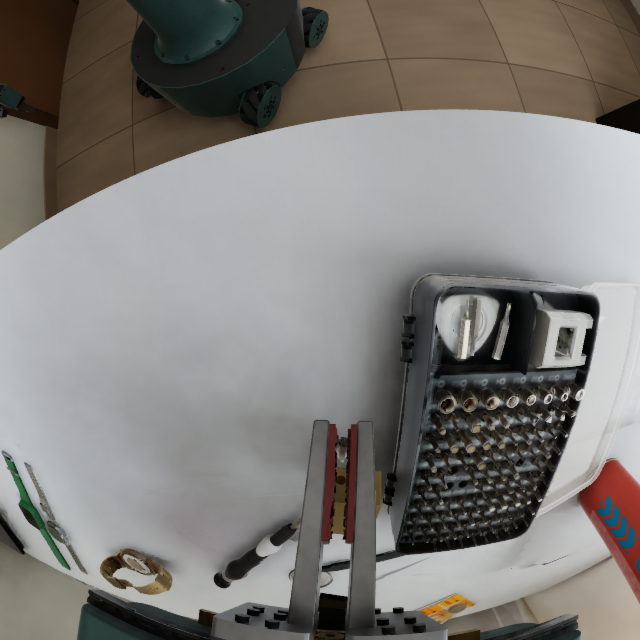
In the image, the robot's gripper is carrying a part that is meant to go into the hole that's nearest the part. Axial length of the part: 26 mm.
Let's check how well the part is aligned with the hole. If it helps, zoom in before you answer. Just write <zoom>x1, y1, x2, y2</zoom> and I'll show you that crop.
<zoom>280, 380, 410, 510</zoom>
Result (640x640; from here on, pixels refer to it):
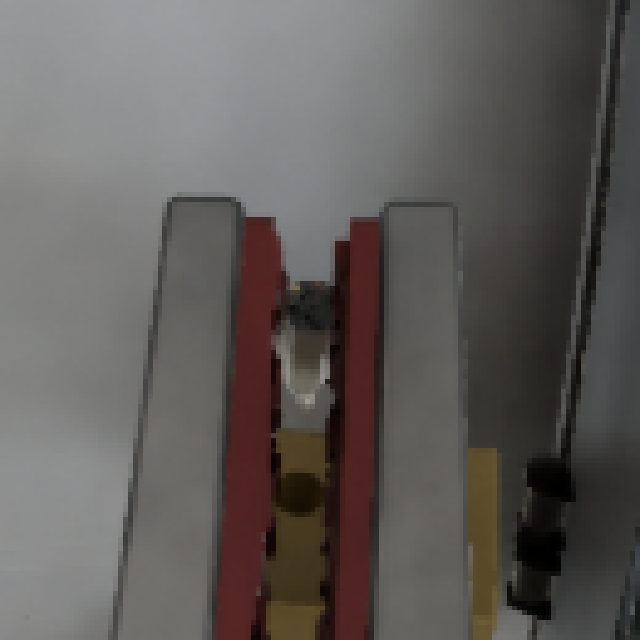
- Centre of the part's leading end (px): (301, 400)
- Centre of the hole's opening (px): (298, 493)
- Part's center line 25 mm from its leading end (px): (310, 308)
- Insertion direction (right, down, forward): [-0.02, 0.88, 0.47]
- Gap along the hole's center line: 14.9 mm
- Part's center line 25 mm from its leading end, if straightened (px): (321, 212)
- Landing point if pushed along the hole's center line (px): (291, 489)
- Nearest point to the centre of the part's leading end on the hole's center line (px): (309, 404)

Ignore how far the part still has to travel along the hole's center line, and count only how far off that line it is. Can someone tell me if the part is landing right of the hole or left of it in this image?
It's landing left of it.

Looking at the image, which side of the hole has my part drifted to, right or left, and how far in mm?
Left, 0.7 mm

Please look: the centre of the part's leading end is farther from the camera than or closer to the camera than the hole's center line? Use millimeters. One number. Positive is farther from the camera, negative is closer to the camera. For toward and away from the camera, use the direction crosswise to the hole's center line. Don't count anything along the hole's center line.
+0.4

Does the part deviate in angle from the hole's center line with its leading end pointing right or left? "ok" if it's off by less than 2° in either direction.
ok

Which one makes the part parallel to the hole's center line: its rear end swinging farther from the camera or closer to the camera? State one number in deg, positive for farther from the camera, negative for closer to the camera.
+20
